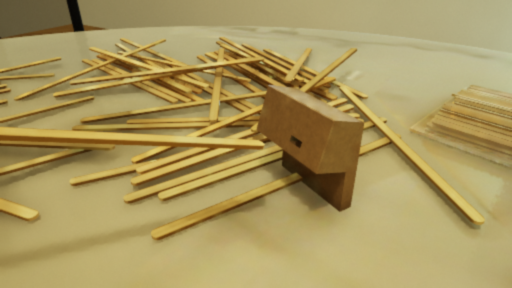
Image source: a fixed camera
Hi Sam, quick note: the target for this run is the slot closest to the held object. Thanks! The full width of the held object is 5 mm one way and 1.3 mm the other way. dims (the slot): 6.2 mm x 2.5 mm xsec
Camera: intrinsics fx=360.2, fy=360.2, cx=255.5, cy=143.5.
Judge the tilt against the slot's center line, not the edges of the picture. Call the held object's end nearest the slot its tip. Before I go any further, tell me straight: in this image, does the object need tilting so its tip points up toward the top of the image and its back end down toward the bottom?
Yes

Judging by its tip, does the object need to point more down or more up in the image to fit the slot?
up

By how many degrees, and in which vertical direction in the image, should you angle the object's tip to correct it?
2.0° up

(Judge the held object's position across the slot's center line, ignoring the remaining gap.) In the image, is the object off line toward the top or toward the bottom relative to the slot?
Toward the bottom

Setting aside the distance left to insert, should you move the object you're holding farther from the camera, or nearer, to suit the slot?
Farther

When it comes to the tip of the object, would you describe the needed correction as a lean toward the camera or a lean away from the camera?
Away

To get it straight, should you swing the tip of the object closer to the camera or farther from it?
farther

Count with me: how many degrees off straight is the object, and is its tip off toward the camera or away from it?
6.2 degrees, toward the camera.
